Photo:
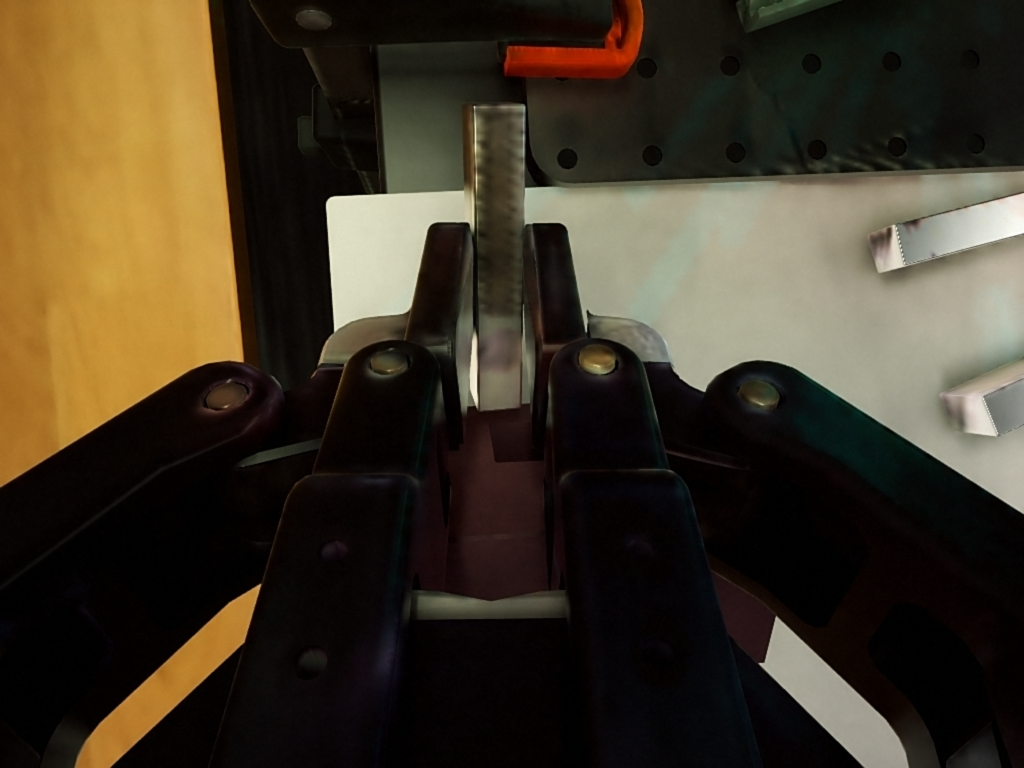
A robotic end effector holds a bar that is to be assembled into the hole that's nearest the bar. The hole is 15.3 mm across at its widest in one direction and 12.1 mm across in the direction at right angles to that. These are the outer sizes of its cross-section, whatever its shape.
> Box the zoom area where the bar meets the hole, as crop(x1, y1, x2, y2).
crop(330, 140, 660, 470)
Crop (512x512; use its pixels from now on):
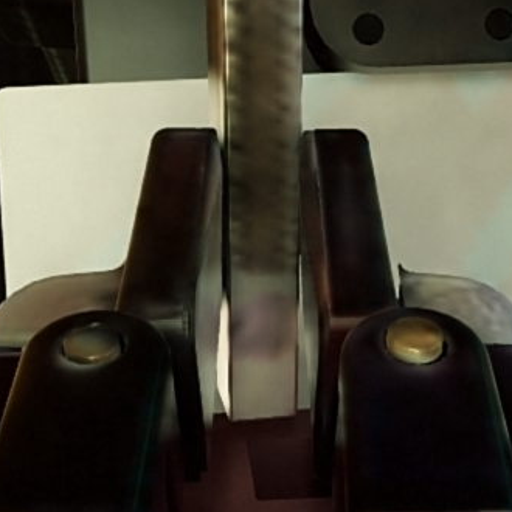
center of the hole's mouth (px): (297, 466)
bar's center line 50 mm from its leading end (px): (252, 11)
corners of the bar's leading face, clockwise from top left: (216, 387), (280, 382), (298, 419), (229, 426)
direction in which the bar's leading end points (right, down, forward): [0.00, 0.90, 0.44]
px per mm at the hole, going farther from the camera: 4.0
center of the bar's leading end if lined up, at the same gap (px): (297, 433)
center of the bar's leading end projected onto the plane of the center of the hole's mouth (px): (256, 434)

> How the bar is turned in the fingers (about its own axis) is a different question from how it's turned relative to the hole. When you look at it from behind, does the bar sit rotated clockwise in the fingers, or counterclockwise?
counterclockwise

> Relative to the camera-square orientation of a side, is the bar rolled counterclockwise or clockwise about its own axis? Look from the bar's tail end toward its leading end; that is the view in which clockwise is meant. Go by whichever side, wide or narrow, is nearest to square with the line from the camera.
counterclockwise

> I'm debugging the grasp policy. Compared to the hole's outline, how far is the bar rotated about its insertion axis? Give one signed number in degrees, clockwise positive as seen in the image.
-5.3°

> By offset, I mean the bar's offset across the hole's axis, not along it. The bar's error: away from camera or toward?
Away from the camera.

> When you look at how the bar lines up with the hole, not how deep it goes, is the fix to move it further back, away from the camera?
No

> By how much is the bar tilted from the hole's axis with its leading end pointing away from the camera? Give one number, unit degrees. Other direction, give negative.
-0.1

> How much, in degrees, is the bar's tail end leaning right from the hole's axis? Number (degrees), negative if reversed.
0.0
